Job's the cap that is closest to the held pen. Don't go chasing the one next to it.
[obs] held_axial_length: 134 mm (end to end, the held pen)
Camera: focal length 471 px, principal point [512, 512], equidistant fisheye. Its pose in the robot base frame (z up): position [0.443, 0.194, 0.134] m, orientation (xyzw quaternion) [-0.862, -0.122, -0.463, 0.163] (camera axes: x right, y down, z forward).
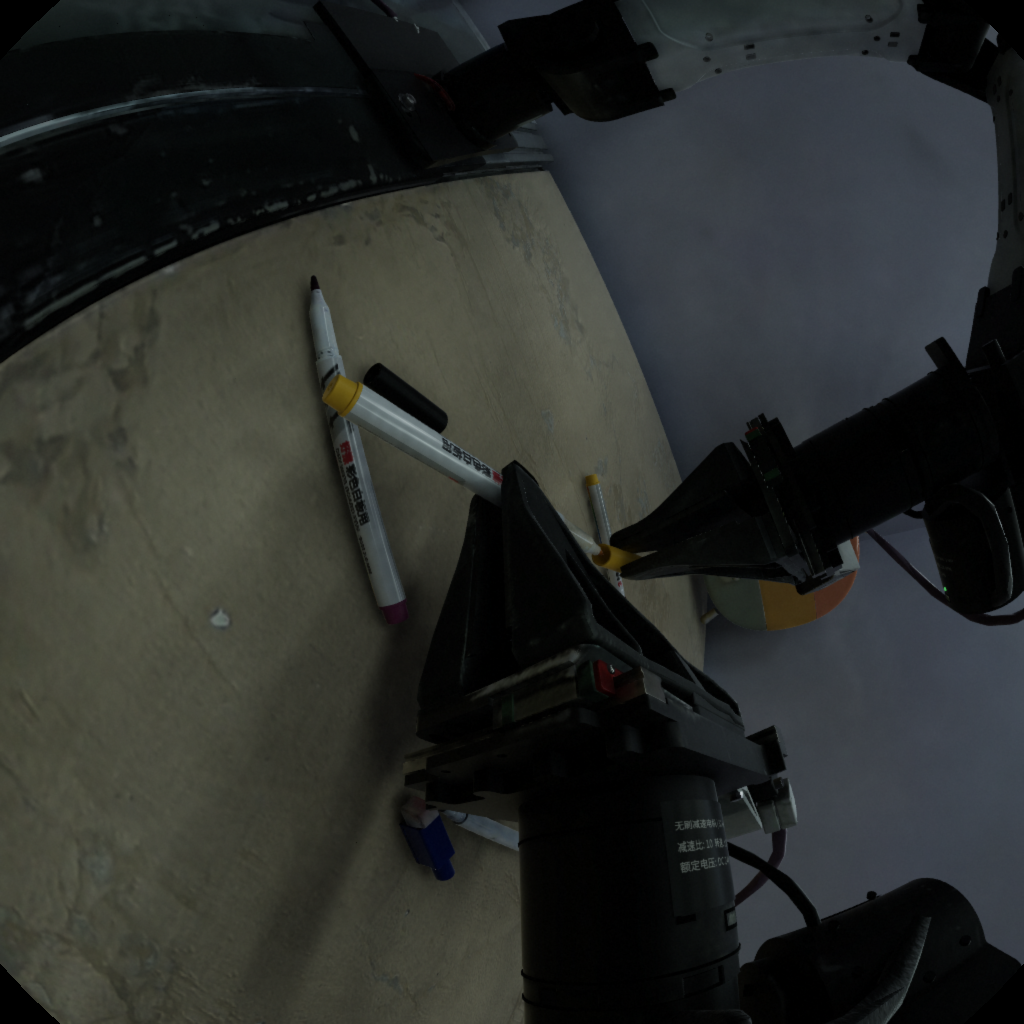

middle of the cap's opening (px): [601, 554]
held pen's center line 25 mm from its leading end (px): [568, 533]
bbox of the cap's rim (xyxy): [592, 545, 609, 564]
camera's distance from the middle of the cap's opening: 22.4 cm
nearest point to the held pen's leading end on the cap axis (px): [587, 549]
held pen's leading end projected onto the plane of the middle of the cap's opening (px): [615, 558]
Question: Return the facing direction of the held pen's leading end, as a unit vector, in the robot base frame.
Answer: [0.98, -0.08, 0.18]
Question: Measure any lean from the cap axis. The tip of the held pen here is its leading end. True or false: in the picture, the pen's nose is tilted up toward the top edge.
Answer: False
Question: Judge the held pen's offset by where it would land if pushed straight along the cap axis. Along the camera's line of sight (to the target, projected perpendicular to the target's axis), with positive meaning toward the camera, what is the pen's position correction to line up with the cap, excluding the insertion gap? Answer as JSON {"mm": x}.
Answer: {"mm": -8}
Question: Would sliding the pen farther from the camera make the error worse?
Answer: No
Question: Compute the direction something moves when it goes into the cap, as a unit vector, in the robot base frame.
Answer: [0.99, 0.12, 0.11]
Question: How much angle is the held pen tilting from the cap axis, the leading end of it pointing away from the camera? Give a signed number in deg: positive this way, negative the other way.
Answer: -8
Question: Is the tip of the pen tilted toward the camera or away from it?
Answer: toward
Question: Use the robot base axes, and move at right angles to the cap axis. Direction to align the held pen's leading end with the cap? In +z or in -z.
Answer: -z
